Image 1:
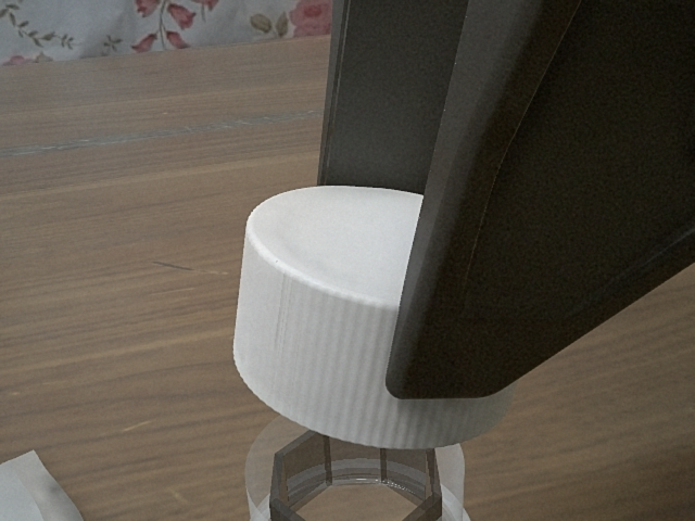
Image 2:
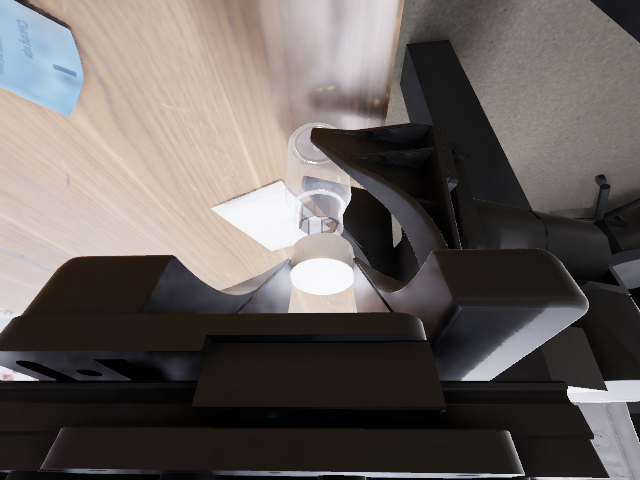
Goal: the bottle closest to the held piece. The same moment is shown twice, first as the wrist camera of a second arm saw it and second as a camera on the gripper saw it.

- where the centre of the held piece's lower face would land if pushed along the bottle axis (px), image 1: [377, 480]
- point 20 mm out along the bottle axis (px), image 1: [349, 361]
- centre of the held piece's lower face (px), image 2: [322, 253]
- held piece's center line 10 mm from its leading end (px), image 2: [322, 266]
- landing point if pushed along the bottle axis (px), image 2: [321, 223]
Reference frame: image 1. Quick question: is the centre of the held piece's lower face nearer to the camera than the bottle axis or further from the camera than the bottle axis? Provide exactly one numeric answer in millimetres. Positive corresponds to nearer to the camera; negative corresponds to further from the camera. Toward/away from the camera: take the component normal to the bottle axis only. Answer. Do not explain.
1.6
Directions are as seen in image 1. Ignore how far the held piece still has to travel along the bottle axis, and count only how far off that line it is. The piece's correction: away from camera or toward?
Away from the camera.
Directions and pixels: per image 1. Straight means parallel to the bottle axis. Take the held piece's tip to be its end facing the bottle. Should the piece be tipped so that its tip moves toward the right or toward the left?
Its tip should move toward the right.
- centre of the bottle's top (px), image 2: [318, 226]
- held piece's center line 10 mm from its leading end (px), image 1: [386, 293]
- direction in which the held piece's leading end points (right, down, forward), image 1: [-0.15, 0.90, 0.41]
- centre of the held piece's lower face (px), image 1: [373, 359]
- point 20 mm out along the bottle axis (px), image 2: [318, 253]
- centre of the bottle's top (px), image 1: [354, 473]
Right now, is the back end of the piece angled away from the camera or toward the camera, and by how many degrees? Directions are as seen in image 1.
Away from the camera, 3 degrees
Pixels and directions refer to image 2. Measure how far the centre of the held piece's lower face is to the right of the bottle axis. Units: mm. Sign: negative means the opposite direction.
2.2
